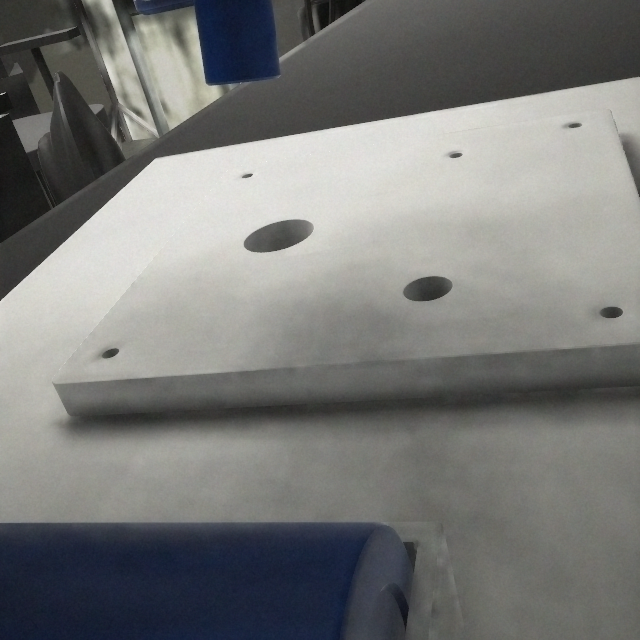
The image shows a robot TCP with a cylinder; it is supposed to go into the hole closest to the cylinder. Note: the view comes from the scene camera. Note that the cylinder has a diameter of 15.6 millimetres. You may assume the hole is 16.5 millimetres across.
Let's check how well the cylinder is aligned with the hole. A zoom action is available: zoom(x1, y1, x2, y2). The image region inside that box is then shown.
zoom(80, 0, 450, 370)
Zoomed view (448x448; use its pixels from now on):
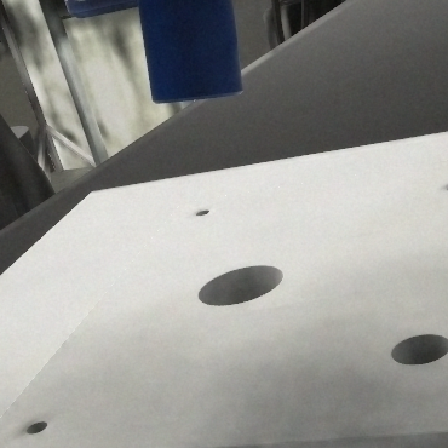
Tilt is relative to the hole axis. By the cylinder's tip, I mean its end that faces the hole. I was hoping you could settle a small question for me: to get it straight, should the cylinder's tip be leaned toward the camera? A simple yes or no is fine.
No
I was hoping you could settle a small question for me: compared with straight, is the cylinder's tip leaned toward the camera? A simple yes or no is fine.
Yes
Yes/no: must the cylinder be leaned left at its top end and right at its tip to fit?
yes
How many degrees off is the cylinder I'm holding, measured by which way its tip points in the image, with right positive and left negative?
-8.6°
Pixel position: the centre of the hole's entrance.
[240, 284]
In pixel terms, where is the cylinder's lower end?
[198, 98]
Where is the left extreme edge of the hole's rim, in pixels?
[198, 296]
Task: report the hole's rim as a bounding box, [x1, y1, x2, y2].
[198, 265, 282, 305]
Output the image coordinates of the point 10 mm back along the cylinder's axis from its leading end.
[190, 36]
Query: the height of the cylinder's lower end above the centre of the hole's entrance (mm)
35.5
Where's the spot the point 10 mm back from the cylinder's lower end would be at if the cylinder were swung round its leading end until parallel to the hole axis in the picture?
[181, 38]
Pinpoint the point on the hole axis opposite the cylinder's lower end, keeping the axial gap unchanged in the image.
[187, 99]
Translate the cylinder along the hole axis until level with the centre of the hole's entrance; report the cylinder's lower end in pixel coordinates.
[250, 285]
